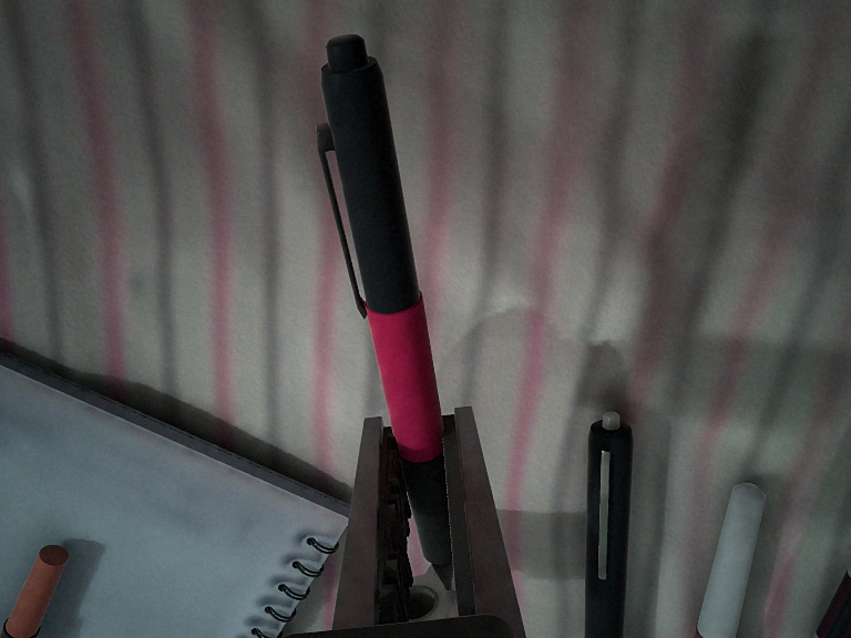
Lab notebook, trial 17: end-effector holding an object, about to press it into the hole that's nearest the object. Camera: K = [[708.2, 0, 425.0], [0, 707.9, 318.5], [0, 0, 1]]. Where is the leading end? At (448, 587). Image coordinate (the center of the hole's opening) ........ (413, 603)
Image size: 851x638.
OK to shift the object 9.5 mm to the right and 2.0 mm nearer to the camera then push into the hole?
No. That move goes the wrong way. Swing the object's tail end 16 degrees further from the camera, pivoting on its leading end. Move the object 9.5 mm to the left and 2.0 mm nearer to the camera. Then push it straight in.
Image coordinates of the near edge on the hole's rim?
(416, 618)
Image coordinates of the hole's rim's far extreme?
(411, 588)
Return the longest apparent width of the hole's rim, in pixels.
44
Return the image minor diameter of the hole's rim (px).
30
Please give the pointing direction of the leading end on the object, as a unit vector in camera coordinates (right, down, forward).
[0.13, 0.80, 0.58]
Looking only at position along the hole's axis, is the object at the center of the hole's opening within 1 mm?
yes
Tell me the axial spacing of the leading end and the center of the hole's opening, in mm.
0.7
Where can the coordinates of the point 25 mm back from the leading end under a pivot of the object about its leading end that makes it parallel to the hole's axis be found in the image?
(431, 506)
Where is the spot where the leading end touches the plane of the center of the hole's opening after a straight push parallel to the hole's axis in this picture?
(448, 589)
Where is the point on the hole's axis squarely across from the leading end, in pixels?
(413, 601)
